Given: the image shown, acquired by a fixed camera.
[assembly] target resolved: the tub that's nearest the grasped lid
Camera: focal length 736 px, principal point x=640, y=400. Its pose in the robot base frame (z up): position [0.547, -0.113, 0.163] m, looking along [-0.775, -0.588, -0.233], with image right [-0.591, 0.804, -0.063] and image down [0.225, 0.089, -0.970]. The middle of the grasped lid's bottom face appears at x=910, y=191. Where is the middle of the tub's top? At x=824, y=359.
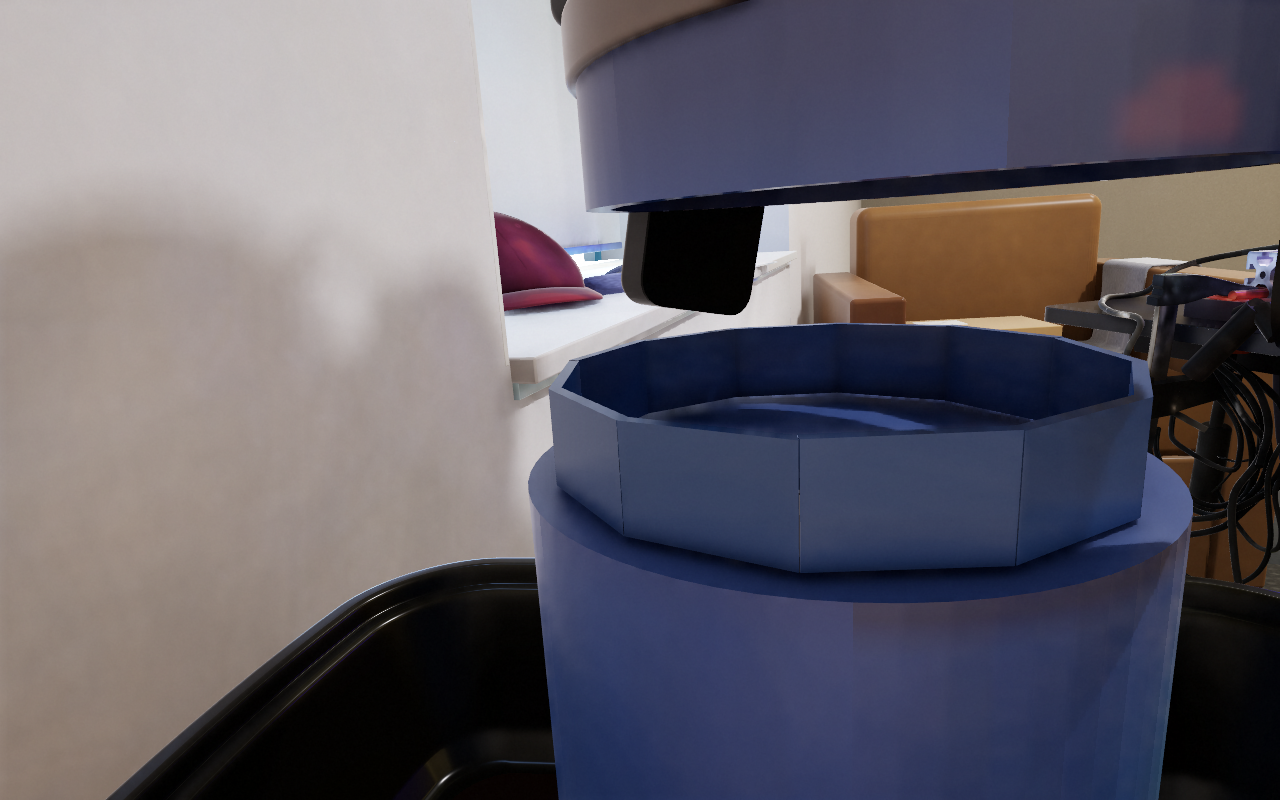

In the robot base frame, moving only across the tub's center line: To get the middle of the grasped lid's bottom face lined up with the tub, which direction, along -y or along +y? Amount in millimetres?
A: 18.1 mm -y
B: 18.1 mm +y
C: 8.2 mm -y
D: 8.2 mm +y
C
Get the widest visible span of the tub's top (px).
598 px
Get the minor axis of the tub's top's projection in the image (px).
118 px
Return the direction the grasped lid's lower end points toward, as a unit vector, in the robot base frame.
[0.00, 0.01, -1.00]
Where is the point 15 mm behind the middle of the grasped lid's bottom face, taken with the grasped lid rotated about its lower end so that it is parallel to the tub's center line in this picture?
x=913, y=46
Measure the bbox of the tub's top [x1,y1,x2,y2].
[553, 320, 1151, 438]
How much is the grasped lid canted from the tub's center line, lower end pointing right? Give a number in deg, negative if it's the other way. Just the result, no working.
0
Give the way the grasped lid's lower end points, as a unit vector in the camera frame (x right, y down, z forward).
[0.07, 0.97, 0.22]
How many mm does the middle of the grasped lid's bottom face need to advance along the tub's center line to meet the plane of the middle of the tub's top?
18.8 mm
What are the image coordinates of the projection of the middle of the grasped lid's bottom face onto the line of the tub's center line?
x=823, y=196
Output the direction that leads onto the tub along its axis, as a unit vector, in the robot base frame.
[0.00, 0.00, -1.00]
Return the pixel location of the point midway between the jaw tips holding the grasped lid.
x=891, y=390
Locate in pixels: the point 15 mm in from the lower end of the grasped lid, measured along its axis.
x=912, y=47
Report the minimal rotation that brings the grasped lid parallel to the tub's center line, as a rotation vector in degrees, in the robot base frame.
[-1, 0, 0]
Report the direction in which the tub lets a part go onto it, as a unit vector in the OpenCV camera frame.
[0.06, 0.97, 0.23]
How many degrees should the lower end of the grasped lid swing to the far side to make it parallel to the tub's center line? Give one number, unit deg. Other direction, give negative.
0
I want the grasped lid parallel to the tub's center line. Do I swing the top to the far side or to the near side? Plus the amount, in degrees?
0 deg
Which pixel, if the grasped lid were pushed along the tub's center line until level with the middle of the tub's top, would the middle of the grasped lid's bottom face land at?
x=906, y=355
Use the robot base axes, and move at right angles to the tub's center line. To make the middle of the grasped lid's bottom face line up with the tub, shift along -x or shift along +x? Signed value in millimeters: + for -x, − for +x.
-4.9
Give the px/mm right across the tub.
8.6
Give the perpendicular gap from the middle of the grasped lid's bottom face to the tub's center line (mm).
9.6 mm
